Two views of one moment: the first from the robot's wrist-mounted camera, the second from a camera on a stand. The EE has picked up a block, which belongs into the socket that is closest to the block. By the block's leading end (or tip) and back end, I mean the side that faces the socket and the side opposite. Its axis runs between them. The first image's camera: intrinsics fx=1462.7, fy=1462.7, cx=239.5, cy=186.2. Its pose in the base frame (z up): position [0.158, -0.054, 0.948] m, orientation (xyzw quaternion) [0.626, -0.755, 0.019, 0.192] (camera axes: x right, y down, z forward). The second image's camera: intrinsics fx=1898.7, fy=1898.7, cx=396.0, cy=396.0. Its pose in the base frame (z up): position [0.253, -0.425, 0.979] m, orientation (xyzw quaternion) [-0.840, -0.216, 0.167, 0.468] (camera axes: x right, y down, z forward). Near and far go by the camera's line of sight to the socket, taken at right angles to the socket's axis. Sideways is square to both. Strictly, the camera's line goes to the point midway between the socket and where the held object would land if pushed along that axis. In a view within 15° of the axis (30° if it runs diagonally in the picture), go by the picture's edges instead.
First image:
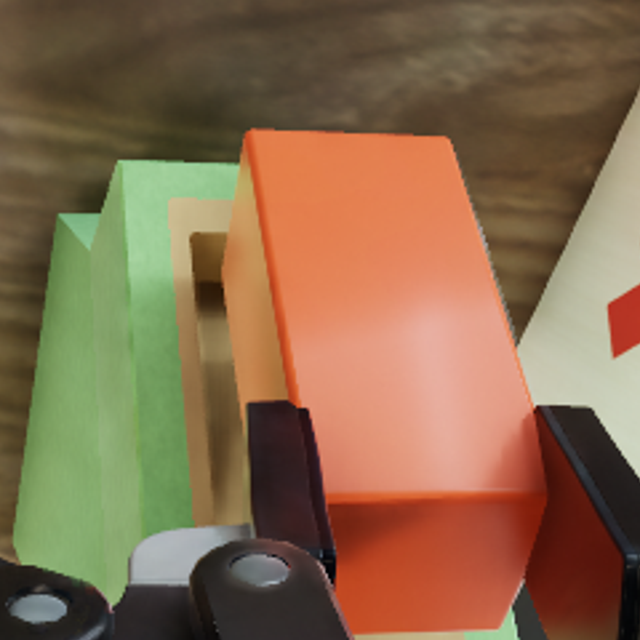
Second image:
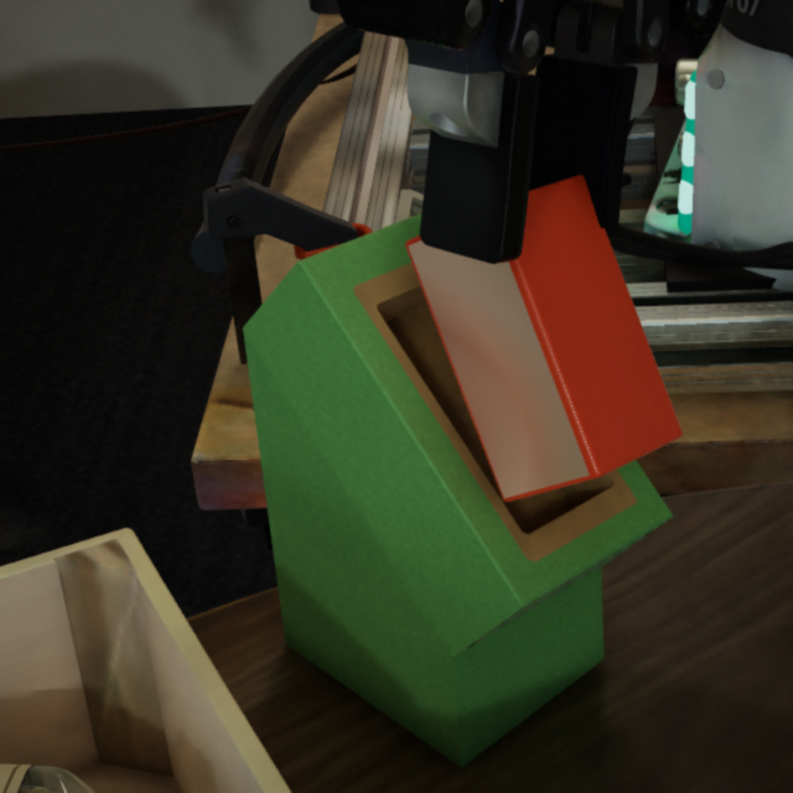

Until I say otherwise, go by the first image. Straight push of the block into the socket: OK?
No. Tilt the block's back end 4° right and 15° down in the image, pivoting on its leading end. Twist it 2° counterclockwise, as seen from its back end. Move the block 2.5 mm left and 5.9 mm up in the image. Then guide it straight in.

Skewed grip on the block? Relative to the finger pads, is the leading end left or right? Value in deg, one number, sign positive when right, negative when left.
-6
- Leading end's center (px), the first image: (347, 436)
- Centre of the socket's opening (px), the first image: (309, 420)
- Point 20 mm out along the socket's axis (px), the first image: (350, 364)
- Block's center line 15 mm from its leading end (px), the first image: (370, 366)
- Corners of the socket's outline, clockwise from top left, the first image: (188, 232), (379, 236), (443, 629), (225, 639)
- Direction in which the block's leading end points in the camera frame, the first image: [-0.15, 0.72, 0.68]
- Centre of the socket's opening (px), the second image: (496, 396)
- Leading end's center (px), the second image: (497, 355)
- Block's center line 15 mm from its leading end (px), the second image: (544, 338)
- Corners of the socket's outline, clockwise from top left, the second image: (374, 305), (469, 265), (615, 484), (525, 536)
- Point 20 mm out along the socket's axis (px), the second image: (543, 353)
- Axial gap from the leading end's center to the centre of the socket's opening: 9.8 mm
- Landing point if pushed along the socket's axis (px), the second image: (475, 376)
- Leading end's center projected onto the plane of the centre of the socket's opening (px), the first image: (327, 461)
